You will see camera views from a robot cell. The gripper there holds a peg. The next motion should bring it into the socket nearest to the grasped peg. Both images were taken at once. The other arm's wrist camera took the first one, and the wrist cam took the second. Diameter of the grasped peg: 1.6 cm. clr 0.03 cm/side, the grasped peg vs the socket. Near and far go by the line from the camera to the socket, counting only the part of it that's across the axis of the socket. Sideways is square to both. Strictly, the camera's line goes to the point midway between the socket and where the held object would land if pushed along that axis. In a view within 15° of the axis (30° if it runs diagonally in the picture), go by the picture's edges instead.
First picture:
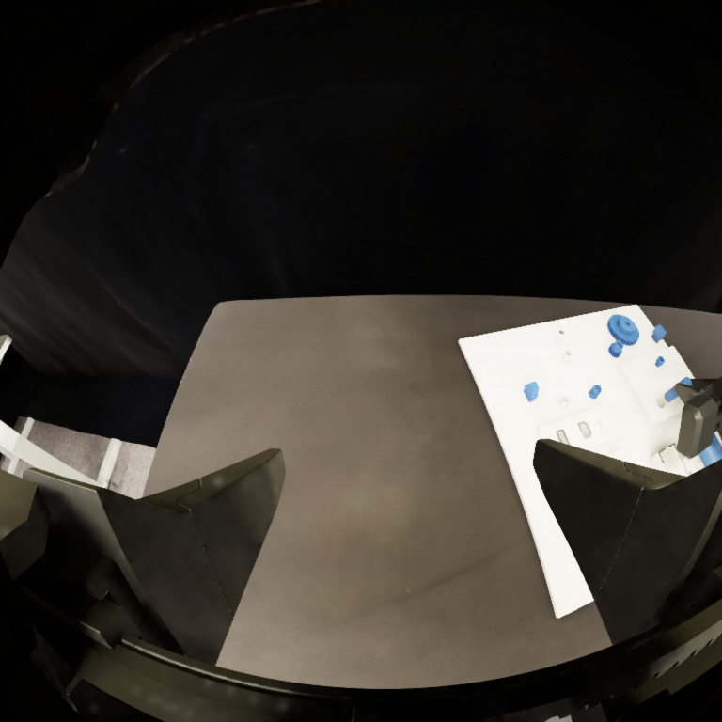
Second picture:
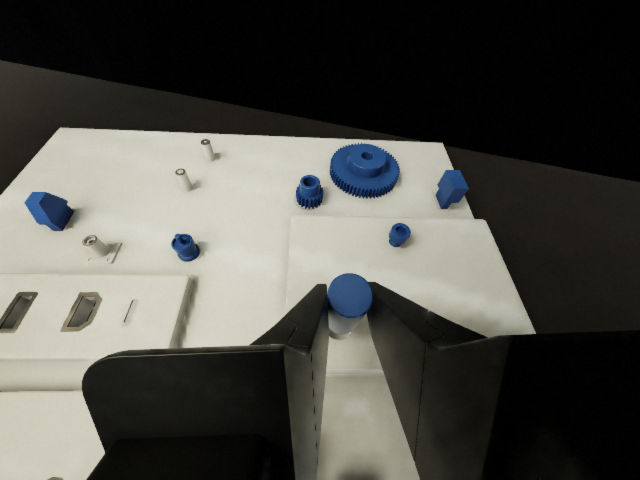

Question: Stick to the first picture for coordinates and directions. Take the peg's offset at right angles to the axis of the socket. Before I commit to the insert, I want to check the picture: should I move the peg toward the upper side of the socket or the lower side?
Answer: Move it toward the upper side in the picture.

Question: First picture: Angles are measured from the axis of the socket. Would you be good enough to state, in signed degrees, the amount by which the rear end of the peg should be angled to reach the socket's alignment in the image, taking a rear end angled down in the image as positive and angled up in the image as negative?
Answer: -7°

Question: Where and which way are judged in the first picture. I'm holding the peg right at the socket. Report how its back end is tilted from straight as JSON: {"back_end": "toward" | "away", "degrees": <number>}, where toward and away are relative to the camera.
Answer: {"back_end": "toward", "degrees": 5}

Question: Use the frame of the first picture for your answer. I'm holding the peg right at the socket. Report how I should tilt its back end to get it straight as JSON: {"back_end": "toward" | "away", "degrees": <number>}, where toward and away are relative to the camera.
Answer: {"back_end": "away", "degrees": 5}
